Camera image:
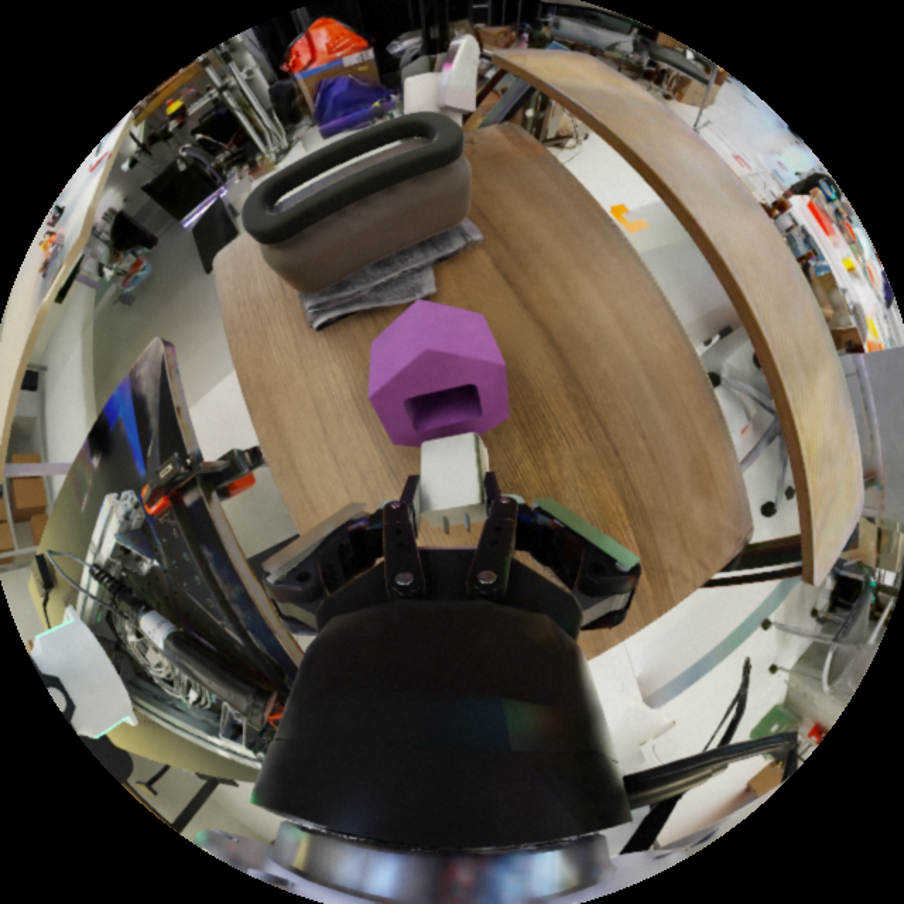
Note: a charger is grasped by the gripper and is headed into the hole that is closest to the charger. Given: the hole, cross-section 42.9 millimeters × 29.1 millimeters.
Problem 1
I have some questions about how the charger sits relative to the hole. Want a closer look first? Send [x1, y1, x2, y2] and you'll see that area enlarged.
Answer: [310, 300, 560, 550]
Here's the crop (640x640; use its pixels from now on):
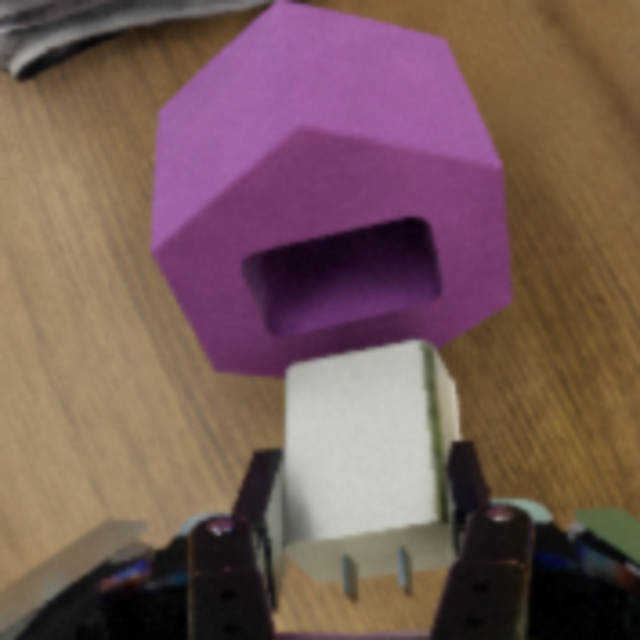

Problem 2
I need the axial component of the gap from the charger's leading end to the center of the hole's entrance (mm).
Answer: 7.1 mm

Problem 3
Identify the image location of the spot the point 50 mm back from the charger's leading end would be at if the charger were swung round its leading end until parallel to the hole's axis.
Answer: [407, 561]

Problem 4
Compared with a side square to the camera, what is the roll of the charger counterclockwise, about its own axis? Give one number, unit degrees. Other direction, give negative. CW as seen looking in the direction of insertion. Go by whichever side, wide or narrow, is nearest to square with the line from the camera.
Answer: +18.0

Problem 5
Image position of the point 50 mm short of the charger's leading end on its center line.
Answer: [375, 564]

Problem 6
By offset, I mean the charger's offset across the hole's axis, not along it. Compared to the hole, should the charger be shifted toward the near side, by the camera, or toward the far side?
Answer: Toward the near side, 28.7 mm.

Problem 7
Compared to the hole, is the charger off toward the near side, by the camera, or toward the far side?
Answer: Toward the far side, 28.7 mm.

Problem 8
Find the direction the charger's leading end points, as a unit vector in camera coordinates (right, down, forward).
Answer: [-0.01, -0.80, 0.59]

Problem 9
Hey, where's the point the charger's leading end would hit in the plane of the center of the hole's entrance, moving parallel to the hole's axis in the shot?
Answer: [367, 355]

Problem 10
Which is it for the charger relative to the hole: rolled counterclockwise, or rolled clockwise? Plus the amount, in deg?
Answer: Counterclockwise, 8.7 degrees

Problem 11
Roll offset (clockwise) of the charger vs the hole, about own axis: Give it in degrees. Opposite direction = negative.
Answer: -8.7

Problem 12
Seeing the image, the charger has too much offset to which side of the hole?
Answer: The right

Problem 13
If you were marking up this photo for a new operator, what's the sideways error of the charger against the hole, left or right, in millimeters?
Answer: Right, 1.6 mm

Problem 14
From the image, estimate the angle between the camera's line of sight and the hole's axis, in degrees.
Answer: 46.1 degrees

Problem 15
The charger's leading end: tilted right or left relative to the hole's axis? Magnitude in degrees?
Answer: Right, 7.8 degrees

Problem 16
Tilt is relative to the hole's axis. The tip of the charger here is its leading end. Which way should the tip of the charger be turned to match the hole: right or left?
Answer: Left

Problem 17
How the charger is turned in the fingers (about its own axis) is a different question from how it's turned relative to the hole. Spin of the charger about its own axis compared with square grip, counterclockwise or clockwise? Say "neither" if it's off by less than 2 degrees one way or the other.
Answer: Counterclockwise
